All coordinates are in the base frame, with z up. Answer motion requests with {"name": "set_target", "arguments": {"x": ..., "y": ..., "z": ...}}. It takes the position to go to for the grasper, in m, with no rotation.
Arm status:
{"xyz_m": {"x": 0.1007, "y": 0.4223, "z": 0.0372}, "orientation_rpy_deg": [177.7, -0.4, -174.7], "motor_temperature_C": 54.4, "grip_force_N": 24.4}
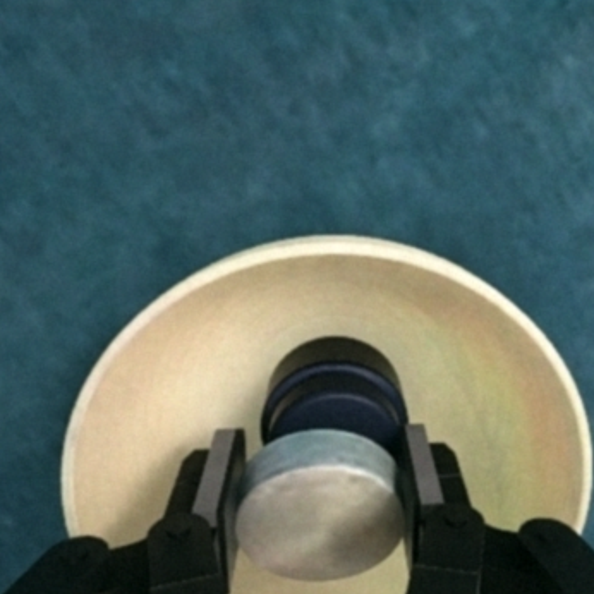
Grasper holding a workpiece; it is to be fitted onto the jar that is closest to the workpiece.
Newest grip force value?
24.4 N
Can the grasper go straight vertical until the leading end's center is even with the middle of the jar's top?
{"name": "set_target", "arguments": {"x": 0.1007, "y": 0.4223, "z": 0.0297}}
